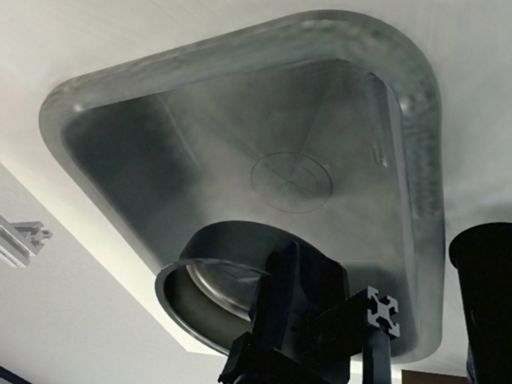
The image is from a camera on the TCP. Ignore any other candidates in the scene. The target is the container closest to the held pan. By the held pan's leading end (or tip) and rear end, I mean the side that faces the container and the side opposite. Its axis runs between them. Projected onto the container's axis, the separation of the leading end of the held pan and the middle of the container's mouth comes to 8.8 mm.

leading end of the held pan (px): [264, 275]
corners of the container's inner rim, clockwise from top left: [30, 117], [405, 31], [428, 365], [218, 342]
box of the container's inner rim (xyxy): [30, 31, 428, 365]
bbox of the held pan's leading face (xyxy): [190, 218, 345, 320]
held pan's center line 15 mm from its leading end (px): [255, 299]
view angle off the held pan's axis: 58 degrees
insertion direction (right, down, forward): [0.25, -0.69, 0.68]
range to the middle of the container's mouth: 20.8 cm
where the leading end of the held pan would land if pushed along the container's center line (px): [267, 262]
